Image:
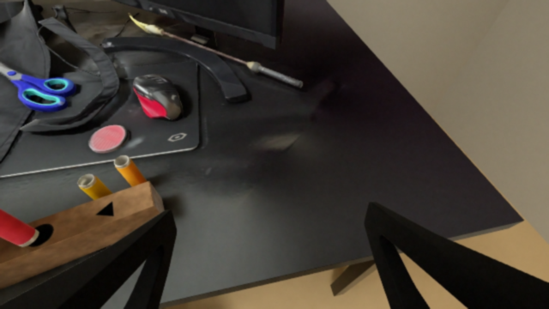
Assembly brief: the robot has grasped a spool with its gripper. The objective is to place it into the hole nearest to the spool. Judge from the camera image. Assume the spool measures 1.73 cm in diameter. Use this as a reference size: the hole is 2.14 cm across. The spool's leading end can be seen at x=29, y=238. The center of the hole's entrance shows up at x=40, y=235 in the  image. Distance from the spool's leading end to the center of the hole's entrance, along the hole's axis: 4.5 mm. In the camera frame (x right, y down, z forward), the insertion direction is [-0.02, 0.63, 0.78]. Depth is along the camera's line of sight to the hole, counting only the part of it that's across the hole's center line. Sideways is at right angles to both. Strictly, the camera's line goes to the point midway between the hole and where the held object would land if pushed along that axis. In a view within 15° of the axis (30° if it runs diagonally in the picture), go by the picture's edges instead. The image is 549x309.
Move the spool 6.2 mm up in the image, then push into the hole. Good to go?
Not yet. Swing the spool's top 2.2° down in the image and 11.9° towards the camera, pivoting on its leading end. Then make that move, and guide it straight in.
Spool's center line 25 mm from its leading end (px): x=5, y=226
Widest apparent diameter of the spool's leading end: 24 px
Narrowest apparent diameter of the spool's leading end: 10 px
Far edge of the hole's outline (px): x=32, y=231
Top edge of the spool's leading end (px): x=38, y=230
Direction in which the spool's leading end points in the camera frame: [0.16, 0.70, 0.70]
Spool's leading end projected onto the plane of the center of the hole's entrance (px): x=33, y=240
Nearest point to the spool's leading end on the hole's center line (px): x=36, y=233
